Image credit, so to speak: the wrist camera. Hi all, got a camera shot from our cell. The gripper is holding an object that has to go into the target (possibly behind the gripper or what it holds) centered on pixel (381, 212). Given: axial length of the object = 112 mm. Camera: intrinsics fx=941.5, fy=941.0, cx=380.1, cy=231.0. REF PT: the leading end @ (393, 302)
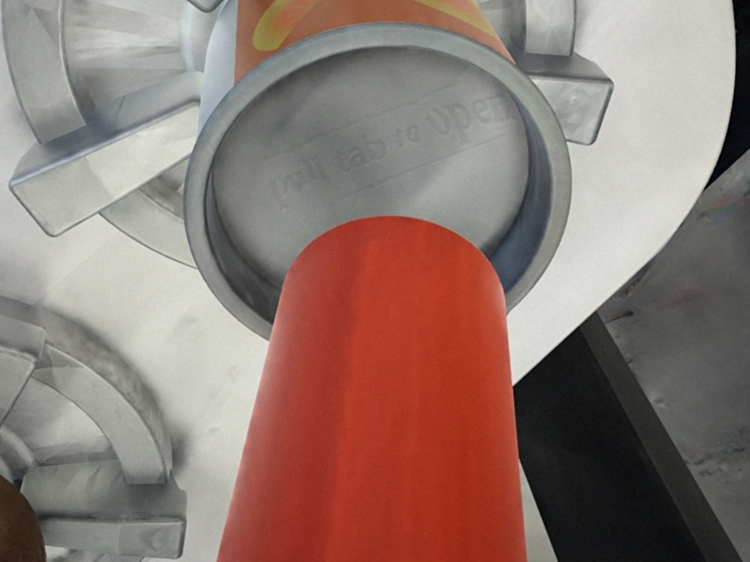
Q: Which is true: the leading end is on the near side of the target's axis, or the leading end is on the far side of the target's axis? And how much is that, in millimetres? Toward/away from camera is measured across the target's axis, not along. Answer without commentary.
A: 4.6 mm to the far side
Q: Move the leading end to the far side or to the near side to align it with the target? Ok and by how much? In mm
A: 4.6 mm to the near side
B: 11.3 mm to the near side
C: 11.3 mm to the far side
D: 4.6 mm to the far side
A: A
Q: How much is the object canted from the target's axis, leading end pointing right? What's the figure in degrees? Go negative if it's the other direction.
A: 11.5
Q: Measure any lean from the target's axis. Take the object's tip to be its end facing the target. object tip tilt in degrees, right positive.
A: 11.5
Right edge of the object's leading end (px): (503, 288)
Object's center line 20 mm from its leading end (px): (386, 394)
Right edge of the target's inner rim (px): (550, 168)
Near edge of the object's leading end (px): (369, 212)
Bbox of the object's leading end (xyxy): [283, 211, 504, 383]
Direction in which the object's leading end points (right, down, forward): [0.06, -0.57, 0.82]
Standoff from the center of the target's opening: 19.3 mm
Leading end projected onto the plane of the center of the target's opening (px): (376, 236)
